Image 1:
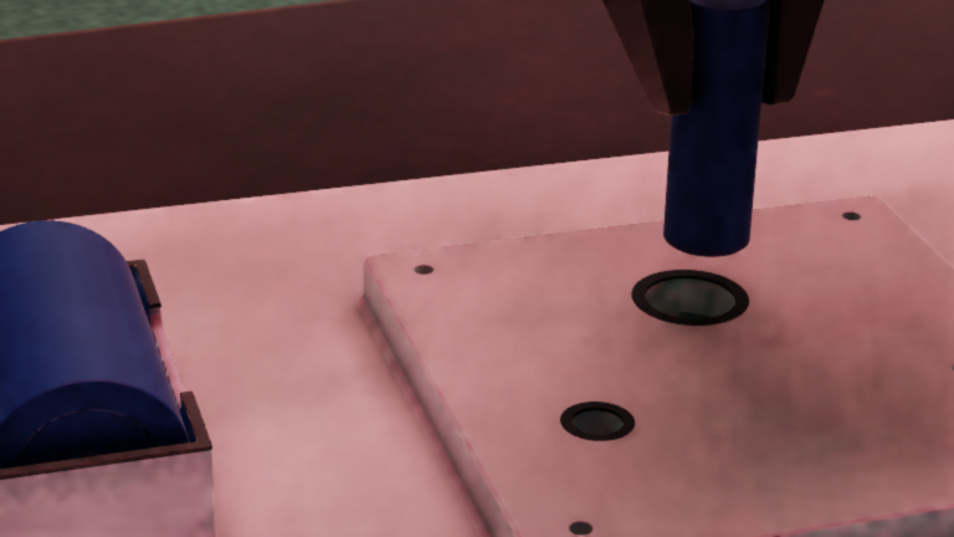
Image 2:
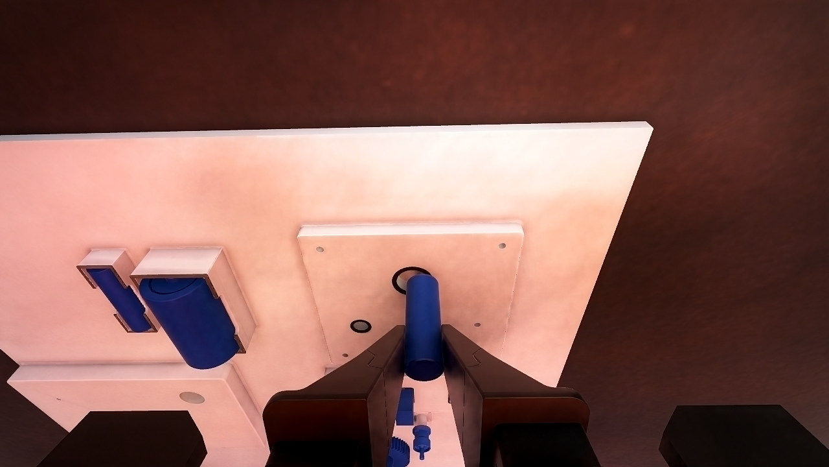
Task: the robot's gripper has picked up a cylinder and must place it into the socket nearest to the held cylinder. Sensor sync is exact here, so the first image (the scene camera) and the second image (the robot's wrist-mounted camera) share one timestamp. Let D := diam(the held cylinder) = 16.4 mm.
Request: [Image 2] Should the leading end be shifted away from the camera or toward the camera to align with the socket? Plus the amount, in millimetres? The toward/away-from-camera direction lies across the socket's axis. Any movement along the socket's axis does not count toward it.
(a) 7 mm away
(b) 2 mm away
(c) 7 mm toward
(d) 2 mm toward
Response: a
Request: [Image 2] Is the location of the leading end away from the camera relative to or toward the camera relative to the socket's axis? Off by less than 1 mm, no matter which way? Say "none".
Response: Toward
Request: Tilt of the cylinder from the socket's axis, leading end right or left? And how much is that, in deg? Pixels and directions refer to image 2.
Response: 0 degrees
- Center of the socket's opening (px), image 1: [690, 296]
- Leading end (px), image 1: [706, 238]
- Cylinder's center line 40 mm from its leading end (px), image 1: [721, 41]
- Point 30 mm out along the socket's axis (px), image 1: [700, 152]
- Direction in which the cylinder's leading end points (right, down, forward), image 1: [-0.02, 0.89, 0.45]
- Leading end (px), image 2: [422, 284]
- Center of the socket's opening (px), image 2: [412, 281]
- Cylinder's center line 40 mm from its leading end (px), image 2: [423, 352]
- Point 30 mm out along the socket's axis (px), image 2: [412, 327]
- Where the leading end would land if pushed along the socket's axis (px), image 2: [422, 273]
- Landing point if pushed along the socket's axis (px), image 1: [703, 278]
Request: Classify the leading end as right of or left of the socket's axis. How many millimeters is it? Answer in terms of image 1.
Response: Right, 2 mm
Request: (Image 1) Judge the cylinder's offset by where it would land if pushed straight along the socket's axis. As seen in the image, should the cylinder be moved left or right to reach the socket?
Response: Left
